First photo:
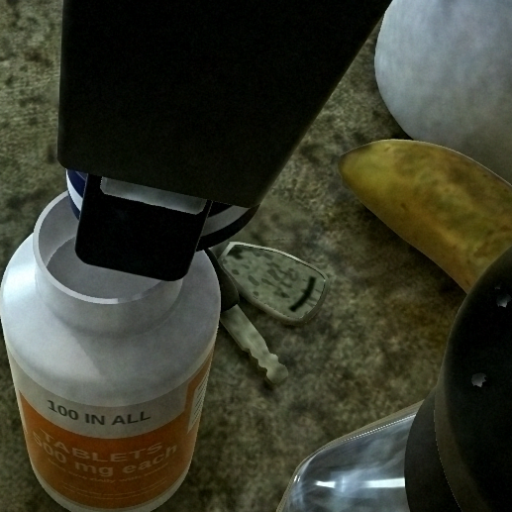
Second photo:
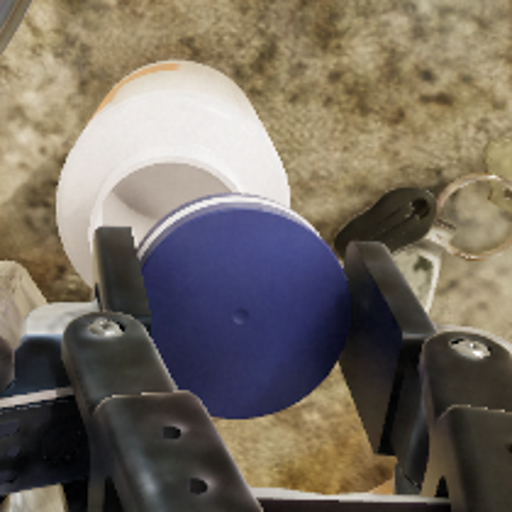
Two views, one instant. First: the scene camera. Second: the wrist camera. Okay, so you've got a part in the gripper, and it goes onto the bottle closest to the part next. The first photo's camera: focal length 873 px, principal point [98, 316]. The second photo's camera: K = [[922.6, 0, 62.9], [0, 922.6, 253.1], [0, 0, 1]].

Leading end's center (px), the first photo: [165, 185]
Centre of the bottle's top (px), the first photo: [109, 239]
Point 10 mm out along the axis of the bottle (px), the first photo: [109, 208]
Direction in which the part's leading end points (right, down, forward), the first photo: [0.08, 0.62, 0.78]
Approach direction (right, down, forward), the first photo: [0.01, 0.53, 0.85]
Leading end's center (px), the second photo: [228, 297]
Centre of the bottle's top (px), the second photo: [170, 236]
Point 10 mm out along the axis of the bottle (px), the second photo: [169, 251]
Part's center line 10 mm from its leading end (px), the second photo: [237, 311]
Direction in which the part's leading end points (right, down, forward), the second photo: [0.02, -0.21, 0.98]
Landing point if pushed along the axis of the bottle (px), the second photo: [227, 288]
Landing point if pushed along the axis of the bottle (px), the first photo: [164, 200]
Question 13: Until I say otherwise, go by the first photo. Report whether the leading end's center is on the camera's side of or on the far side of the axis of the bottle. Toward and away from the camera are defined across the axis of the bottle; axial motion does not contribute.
Far side
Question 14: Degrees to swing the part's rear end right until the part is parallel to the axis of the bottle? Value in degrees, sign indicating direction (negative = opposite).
+4.3
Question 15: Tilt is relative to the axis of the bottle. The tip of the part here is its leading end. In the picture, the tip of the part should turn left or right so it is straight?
left
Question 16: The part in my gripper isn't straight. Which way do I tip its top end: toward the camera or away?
Toward the camera.
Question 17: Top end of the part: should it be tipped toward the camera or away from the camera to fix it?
toward
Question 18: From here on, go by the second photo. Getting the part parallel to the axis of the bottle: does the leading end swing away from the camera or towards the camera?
Towards
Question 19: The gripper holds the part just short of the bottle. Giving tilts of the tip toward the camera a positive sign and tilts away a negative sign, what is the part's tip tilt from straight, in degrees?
-4.2°
